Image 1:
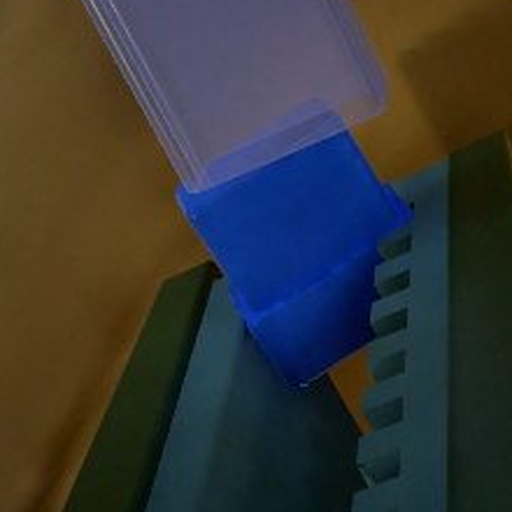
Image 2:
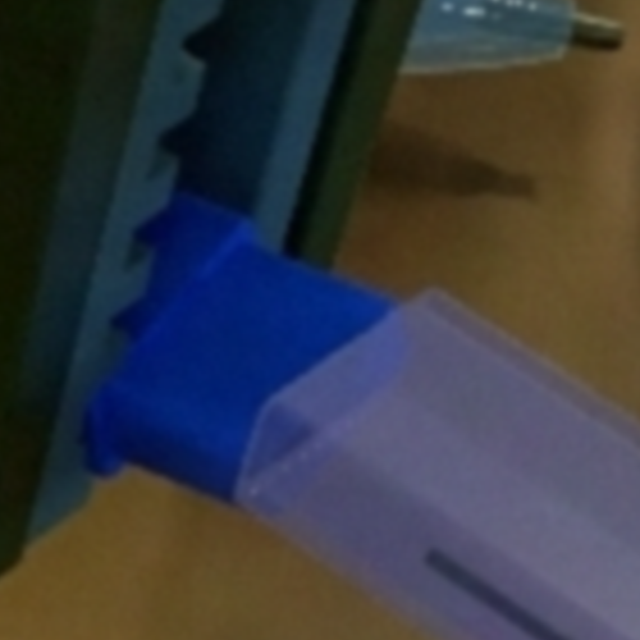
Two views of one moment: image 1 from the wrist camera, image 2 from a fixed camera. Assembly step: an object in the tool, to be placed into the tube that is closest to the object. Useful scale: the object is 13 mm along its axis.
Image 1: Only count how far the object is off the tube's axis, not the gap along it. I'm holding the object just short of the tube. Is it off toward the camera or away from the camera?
It's off away from the camera.
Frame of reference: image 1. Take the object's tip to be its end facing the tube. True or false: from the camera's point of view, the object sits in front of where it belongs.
False
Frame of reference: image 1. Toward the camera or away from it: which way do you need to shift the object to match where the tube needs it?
Toward
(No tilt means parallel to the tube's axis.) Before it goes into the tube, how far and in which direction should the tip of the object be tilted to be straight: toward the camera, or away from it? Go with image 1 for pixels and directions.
13° away from the camera
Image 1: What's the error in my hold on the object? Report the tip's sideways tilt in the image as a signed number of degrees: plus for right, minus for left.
-4°
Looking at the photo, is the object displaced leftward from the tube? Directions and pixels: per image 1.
Yes
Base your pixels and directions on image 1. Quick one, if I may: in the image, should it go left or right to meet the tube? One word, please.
right
